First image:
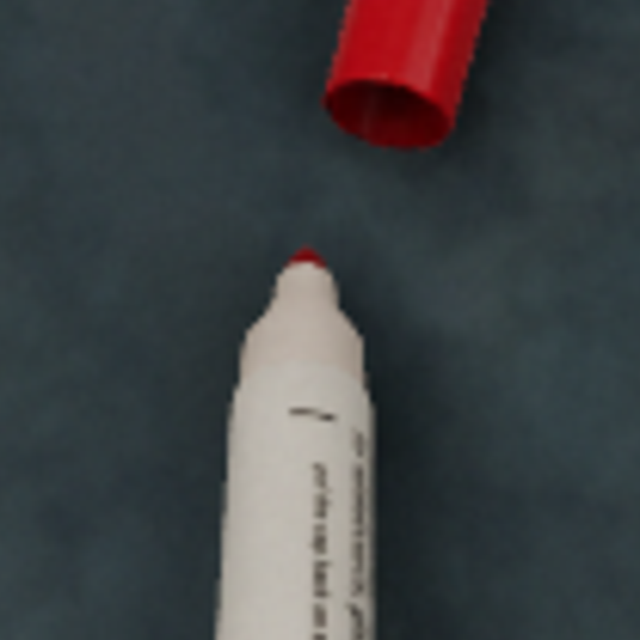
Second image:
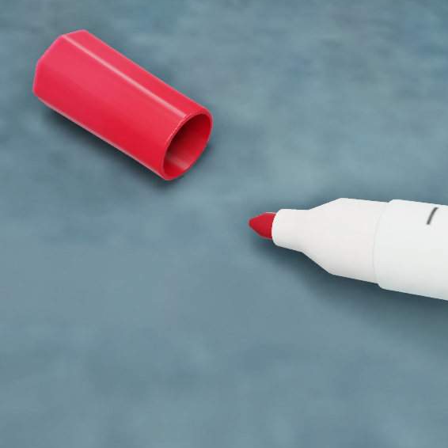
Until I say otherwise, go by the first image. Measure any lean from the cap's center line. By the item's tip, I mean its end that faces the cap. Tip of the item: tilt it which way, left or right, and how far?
8.7° to the right
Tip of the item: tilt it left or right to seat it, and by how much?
Right by 8.7°
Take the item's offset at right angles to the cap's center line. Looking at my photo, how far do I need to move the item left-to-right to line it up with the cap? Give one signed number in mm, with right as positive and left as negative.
+4.8 mm
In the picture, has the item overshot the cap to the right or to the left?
It has overshot to the left.
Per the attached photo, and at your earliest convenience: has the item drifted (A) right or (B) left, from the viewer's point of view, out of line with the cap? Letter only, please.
B
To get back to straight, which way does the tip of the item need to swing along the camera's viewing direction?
Toward the camera
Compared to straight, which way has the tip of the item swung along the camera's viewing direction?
Away from the camera
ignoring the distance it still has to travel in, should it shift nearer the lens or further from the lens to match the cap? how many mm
nearer the lens, 2.9 mm
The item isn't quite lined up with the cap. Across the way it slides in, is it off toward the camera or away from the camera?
away
